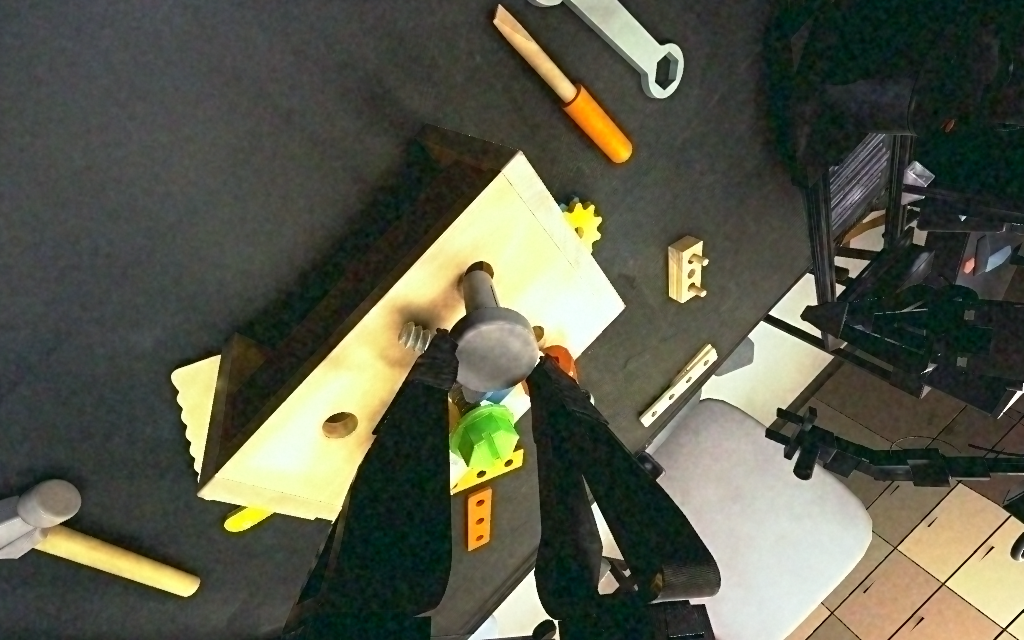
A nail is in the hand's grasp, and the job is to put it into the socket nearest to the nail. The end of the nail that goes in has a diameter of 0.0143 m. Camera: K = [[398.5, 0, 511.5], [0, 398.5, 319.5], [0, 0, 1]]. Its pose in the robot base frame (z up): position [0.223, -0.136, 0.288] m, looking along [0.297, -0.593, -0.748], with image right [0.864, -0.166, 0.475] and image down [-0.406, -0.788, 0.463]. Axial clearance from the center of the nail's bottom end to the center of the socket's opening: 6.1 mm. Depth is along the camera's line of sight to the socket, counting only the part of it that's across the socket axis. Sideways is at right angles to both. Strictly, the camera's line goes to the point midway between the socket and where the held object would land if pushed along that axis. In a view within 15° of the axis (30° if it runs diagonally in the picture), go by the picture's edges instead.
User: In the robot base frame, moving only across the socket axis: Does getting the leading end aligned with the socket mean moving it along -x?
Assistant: no
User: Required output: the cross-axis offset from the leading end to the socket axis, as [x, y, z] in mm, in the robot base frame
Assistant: [3.6, -0.4, 0.0]
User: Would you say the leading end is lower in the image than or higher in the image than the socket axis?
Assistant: lower
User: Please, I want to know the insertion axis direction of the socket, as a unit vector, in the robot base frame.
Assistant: [0.00, 0.00, -1.00]
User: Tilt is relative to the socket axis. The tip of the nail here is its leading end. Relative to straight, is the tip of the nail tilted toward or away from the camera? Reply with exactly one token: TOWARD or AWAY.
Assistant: AWAY
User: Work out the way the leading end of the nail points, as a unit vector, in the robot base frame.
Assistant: [0.31, 0.00, -0.95]
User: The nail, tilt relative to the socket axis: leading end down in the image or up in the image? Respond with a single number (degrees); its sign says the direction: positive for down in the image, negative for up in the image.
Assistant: -16
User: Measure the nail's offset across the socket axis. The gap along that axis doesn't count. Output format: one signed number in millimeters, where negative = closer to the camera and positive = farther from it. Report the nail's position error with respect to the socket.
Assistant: -2
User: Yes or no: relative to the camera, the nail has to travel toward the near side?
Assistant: No
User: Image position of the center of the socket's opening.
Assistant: (479, 276)
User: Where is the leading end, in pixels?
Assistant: (477, 283)
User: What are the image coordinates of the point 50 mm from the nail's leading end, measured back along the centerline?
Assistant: (492, 351)
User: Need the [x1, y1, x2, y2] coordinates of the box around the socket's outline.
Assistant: [464, 261, 493, 291]
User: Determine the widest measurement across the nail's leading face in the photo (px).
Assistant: 31 px
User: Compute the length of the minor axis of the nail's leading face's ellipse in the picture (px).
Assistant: 26 px
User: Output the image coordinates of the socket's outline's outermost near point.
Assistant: (468, 266)
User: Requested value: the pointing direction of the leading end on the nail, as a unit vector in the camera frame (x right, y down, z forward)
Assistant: [-0.18, -0.56, 0.81]
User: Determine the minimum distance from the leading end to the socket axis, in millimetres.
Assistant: 4 mm
